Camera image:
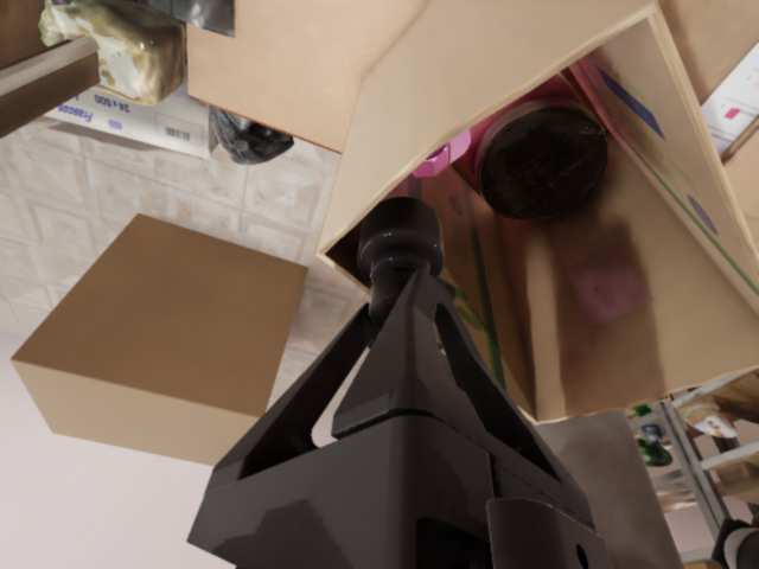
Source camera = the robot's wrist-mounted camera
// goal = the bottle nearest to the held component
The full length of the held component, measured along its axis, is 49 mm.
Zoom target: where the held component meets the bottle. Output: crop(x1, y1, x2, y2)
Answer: crop(260, 60, 530, 330)
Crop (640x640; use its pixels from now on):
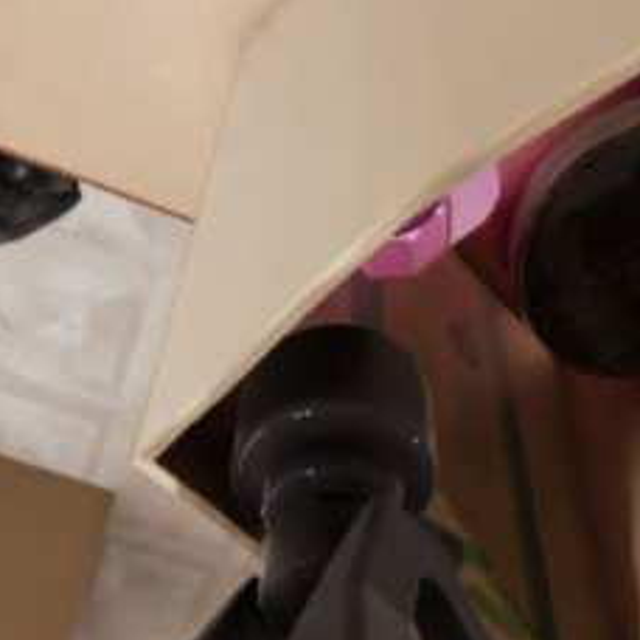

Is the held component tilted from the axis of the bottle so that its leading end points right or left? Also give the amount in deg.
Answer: left, 1.0°

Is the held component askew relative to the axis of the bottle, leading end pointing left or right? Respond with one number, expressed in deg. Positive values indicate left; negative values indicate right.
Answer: 1.0

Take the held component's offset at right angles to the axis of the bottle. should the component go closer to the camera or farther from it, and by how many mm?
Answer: closer to the camera, 2 mm
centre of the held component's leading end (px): (336, 405)
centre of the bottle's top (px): (391, 228)
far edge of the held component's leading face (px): (335, 476)
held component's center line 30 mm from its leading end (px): (331, 517)
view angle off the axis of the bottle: 27.3°
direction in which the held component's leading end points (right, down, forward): [0.06, -0.71, 0.70]
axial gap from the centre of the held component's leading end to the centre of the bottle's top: 65 mm
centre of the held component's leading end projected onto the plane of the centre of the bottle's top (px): (347, 235)
